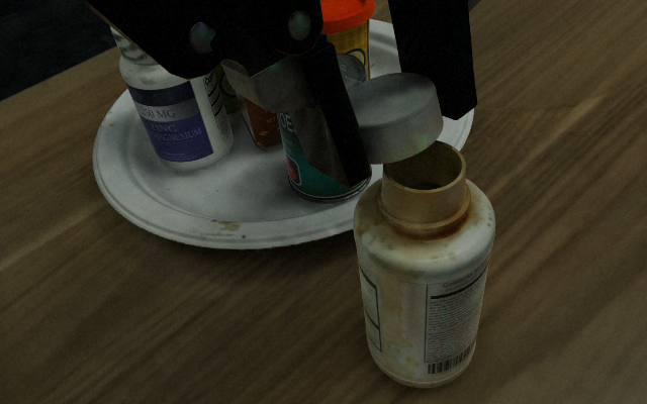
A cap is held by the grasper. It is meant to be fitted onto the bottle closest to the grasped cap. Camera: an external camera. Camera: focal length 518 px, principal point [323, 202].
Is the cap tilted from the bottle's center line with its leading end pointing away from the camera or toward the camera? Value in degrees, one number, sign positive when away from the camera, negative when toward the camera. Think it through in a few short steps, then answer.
If it were straight, the cap would be seen about 52° from end-on
It's seen about 57° from end-on
Its top leans 57 - 52 = 5° away from the camera, so its leading end points toward the camera
Final answer: -5
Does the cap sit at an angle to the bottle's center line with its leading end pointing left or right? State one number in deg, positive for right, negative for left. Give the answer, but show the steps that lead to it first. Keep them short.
Leading end at [391, 134]
10 mm back along its center line: [383, 102]
If it were straight, that would be at [390, 103]
The difference has a component of 7.3 px left
At about 3.91 px/mm, that's 7.3 / 3.91 = 1.9 mm
Its top leans asin(1.9 / 10) = 11° that way, so its leading end points right
Final answer: 11
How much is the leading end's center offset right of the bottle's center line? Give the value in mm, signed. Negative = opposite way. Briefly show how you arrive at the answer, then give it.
Leading end at [391, 134], bottle at [423, 164]
Gap along the axis ≈ 7.5 mm
Pushed straight on, it lands at [392, 155]
Its miss has a component of 31.9 px left
Scale that way ≈ 3.67 px/mm
Offset = 31.9 / 3.67 = 8.7 mm
Final answer: -8.7
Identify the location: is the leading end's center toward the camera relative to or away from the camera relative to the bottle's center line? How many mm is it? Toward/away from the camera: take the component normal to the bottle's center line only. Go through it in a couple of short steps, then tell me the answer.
Leading end at [391, 134], bottle at [423, 164]
Gap along the axis ≈ 7.5 mm
Pushed straight on, it lands at [392, 155]
Its miss has a component of 8.9 px away from the camera
Scale that way ≈ 2.37 px/mm
Offset = 8.9 / 2.37 = 3.8 mm
Final answer: Away, 3.8 mm
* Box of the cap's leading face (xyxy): [342, 105, 443, 166]
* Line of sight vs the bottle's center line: 49°
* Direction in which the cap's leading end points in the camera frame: [0.29, 0.74, 0.61]
